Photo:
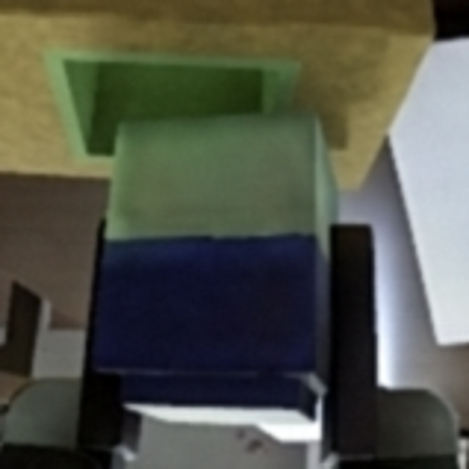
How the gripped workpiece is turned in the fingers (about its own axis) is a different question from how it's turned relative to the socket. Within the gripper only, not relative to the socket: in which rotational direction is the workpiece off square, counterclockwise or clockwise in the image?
Counterclockwise
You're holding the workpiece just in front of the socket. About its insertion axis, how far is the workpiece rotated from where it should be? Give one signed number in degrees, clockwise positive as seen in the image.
-16°
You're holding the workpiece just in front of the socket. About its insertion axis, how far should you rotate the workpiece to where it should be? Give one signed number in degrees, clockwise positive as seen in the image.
+16°
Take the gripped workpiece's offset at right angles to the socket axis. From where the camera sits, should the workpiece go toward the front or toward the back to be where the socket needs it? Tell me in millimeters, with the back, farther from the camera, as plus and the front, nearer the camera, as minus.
-4.1 mm
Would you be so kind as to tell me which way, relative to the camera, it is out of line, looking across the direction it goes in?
Away from the camera
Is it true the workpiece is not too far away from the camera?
No
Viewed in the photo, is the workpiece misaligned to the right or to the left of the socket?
Right
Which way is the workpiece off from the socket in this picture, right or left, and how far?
Right, 11.3 mm
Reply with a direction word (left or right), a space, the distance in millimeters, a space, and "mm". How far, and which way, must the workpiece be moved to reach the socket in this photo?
left 11.3 mm
